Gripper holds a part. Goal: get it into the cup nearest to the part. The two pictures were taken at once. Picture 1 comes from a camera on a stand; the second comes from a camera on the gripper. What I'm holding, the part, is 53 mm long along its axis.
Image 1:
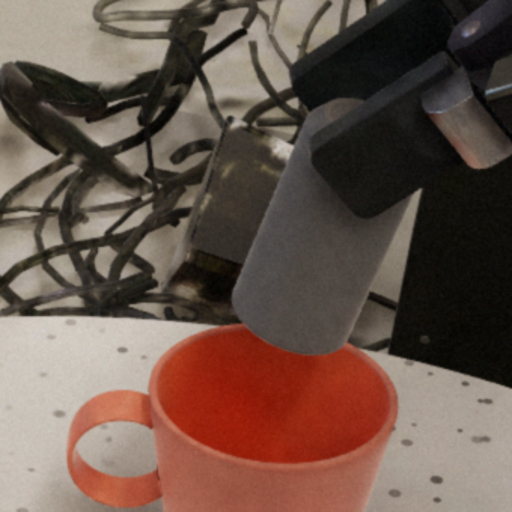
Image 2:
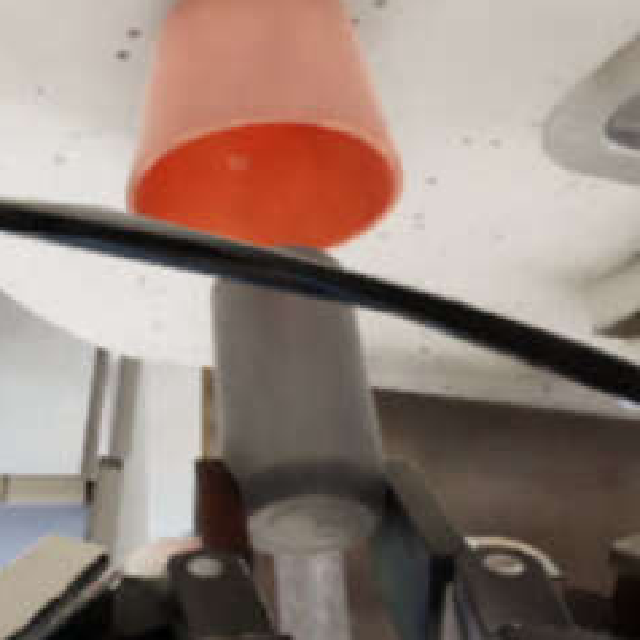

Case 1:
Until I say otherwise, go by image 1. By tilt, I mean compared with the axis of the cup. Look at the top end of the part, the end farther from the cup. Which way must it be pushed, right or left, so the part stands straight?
Left
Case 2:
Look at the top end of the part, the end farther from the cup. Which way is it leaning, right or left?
Right
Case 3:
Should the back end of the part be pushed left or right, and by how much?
Left, 15°
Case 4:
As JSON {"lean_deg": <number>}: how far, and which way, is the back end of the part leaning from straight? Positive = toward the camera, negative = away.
{"lean_deg": -2}
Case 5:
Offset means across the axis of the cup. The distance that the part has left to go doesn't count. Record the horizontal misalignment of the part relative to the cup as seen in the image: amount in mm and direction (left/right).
1 mm right
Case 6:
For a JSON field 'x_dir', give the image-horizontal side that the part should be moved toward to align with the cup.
left
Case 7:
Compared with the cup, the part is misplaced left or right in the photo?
Right
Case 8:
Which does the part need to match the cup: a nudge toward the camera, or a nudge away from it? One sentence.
It needs a nudge away from the camera.
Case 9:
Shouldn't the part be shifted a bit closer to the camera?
No
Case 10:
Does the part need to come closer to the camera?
No.
